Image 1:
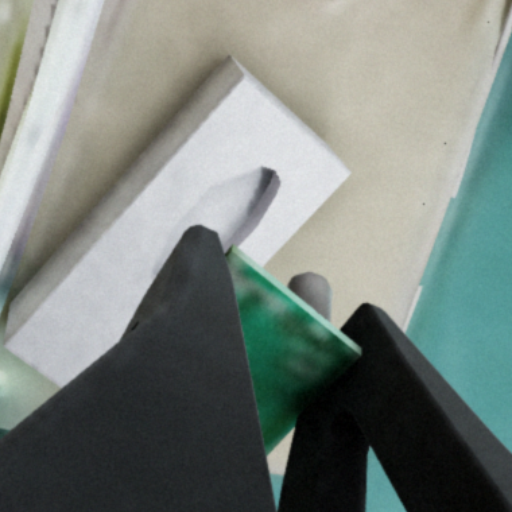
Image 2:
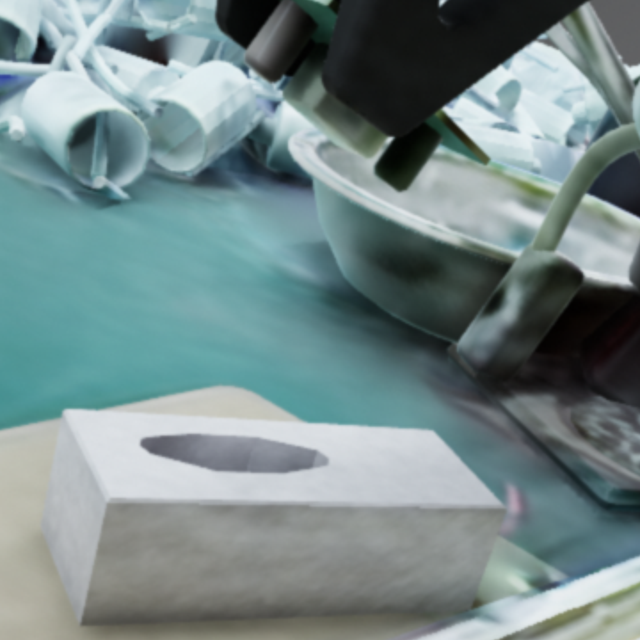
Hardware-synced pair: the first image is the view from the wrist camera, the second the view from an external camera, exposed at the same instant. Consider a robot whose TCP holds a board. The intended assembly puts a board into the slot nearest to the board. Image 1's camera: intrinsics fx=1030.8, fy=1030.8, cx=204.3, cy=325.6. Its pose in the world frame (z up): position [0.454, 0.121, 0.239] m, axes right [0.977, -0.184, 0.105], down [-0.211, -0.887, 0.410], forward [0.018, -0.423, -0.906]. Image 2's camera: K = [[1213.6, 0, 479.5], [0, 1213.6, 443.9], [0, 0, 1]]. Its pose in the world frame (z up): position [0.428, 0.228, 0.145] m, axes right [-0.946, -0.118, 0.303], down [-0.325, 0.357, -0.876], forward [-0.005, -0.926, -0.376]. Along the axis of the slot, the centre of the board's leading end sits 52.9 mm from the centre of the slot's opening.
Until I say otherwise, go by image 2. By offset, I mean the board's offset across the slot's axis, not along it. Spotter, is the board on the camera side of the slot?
Yes
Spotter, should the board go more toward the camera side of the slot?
No
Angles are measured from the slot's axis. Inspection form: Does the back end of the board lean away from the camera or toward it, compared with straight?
The back end leans 20° away from the camera.
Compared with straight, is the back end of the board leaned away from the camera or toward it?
Away from the camera
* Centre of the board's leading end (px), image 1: (237, 319)
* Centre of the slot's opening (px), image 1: (212, 229)
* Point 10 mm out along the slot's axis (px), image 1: (219, 247)
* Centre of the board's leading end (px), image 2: (325, 133)
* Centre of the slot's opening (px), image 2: (239, 453)
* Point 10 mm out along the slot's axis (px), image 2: (254, 396)
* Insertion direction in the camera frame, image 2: [-0.30, 0.88, 0.38]
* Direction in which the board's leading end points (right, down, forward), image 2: [-0.55, 0.83, -0.02]
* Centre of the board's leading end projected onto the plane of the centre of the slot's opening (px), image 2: (237, 470)
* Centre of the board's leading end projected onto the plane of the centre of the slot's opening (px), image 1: (198, 201)
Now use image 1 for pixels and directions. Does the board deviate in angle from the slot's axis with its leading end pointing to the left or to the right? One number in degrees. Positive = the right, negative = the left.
+17
